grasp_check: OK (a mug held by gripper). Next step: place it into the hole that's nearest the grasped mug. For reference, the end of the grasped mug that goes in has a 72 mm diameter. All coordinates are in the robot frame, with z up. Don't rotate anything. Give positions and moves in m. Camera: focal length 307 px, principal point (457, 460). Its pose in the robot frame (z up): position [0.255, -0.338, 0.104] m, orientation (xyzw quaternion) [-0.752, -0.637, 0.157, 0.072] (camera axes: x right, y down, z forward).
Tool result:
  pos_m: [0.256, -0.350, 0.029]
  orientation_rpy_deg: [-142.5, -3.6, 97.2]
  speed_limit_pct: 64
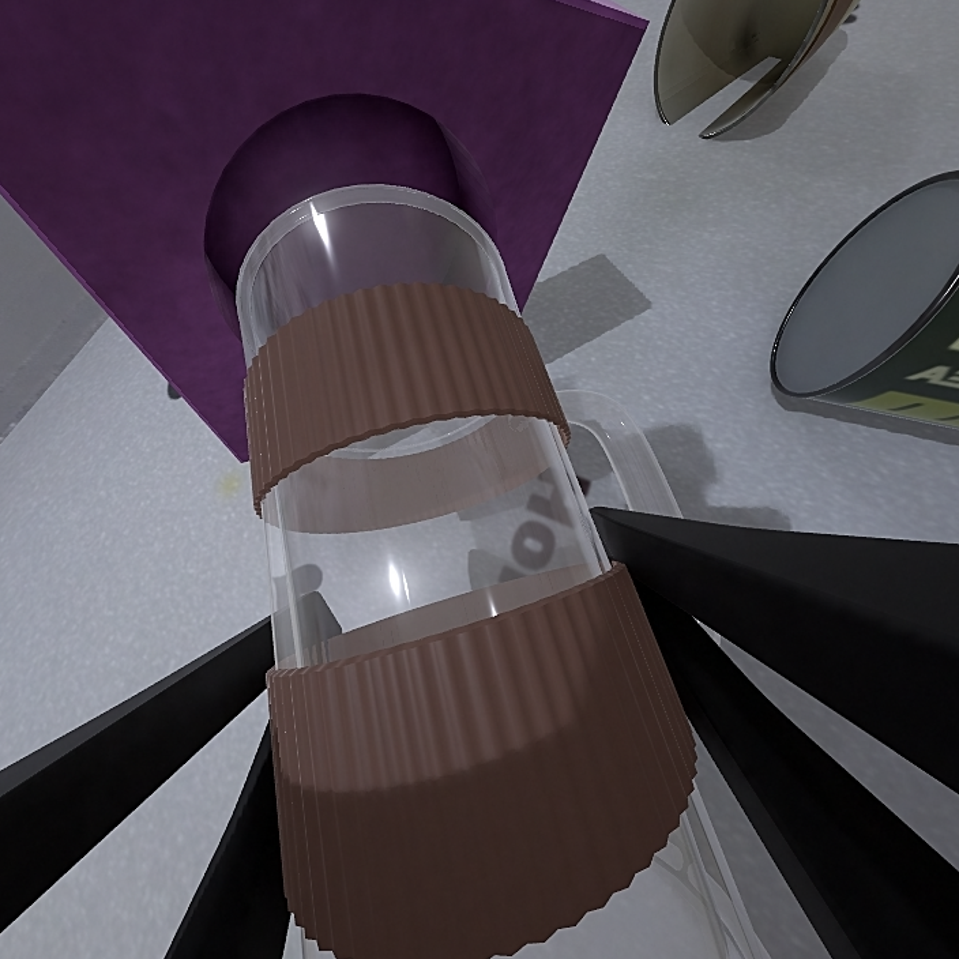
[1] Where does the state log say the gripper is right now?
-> [0.256, -0.350, 0.029]
